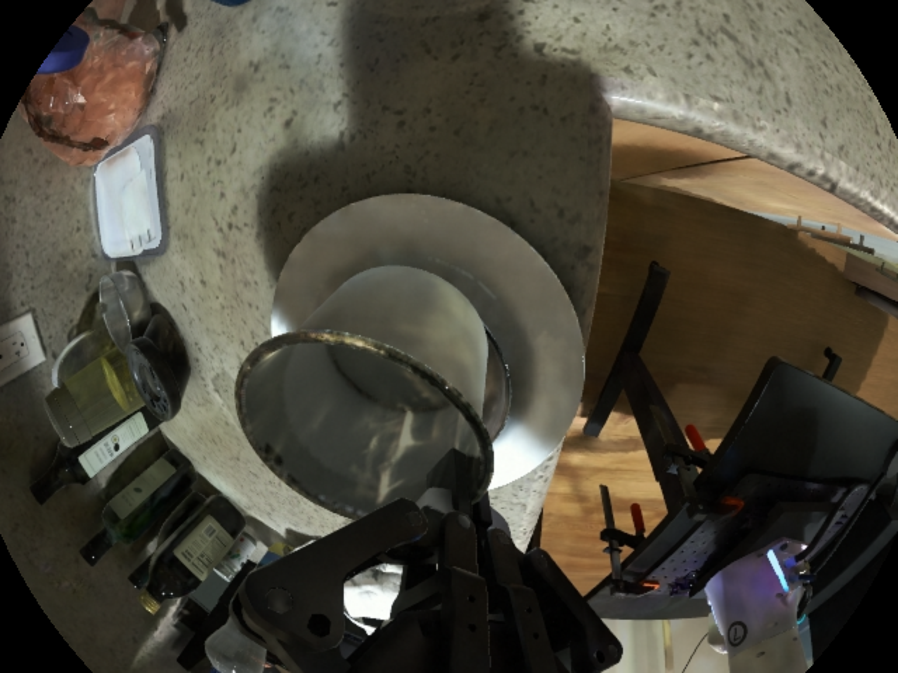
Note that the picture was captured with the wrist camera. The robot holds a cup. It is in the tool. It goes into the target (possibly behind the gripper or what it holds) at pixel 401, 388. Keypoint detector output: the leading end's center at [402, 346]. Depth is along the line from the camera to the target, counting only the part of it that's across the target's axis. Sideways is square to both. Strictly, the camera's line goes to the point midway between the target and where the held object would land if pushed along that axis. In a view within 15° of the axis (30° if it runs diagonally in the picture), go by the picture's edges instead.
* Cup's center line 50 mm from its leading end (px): [374, 405]
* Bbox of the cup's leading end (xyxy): [326, 265, 486, 410]
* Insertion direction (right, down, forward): [0.25, -0.38, 0.89]
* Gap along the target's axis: 9.7 mm
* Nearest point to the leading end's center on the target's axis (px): [395, 396]
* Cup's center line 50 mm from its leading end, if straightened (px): [359, 394]
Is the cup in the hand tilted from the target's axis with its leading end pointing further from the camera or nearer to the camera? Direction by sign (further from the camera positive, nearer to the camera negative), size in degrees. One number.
0
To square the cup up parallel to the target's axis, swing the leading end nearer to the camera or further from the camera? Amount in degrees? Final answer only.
0°
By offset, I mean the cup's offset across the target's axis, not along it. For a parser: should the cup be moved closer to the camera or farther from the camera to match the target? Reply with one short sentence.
It should be moved farther from the camera.
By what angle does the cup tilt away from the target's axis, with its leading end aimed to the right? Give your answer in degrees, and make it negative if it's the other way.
-9
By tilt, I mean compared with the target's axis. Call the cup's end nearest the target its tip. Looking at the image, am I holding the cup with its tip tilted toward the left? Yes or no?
Yes
